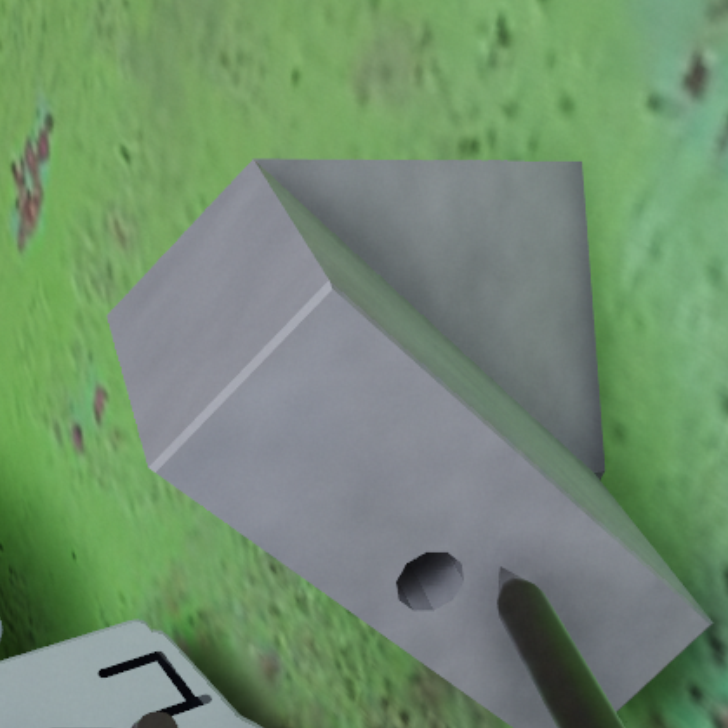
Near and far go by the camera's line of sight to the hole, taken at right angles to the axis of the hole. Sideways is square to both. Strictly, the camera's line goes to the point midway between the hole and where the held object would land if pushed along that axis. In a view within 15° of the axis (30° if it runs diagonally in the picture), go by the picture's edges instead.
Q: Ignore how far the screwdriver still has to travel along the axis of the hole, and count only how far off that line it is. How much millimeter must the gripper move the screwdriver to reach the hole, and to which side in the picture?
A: 8.4 mm to the left

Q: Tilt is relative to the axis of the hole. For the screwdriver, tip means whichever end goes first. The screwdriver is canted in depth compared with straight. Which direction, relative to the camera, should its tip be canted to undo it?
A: Toward the camera

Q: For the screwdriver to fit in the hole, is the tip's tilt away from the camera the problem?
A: Yes

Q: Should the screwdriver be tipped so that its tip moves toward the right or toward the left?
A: Its tip should move toward the left.
